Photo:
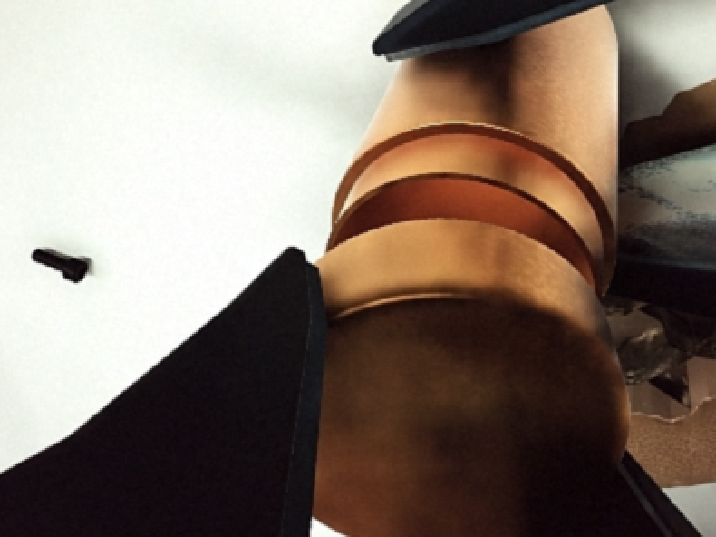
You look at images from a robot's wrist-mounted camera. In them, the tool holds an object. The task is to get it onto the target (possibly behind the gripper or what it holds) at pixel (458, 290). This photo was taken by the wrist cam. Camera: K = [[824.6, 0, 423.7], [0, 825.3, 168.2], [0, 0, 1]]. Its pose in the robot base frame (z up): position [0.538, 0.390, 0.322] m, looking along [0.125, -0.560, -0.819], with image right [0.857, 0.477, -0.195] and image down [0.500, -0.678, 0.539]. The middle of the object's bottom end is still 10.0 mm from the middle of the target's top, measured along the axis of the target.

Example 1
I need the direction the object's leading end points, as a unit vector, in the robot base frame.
[-0.13, -0.15, -0.98]
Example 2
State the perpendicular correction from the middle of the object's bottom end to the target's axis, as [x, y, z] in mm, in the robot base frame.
[0.0, 0.4, 0.0]
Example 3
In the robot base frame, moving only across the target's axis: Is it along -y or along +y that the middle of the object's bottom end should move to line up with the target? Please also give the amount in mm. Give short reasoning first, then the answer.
Move right ≈ 0.1 mm, along [0.94, 0.34, 0.00]
Move farther from the camera ≈ -0.3 mm, along [0.34, -0.94, 0.00]
y: 0.1 × 0.34 + -0.3 × -0.94 = 0.3 mm
Answer: +y, 0.3 mm
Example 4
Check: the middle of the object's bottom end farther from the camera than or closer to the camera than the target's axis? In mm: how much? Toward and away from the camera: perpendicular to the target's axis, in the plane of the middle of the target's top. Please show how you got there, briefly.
Leading end at [440, 359], target at [458, 290]
Gap along the axis ≈ 10.0 mm
Pushed straight on, it lands at [457, 292]
Its miss has a component of 2.3 px farther from the camera
Scale that way ≈ 6.86 px/mm
Offset = 2.3 / 6.86 = 0.3 mm
Answer: farther, 0.3 mm
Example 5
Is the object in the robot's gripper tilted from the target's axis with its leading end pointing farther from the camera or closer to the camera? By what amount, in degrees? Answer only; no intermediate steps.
farther, 6 degrees
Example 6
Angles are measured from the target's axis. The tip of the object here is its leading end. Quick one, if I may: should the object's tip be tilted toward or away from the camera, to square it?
Toward
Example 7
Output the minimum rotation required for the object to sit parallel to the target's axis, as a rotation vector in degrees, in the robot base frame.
[9, -8, 0]
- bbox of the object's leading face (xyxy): [272, 217, 610, 475]
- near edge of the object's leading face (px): [471, 218]
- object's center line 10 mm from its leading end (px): [441, 437]
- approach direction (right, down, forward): [0.19, -0.54, 0.82]
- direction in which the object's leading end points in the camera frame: [0.01, -0.49, 0.87]
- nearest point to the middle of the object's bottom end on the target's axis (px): [442, 357]
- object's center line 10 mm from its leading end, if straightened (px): [420, 441]
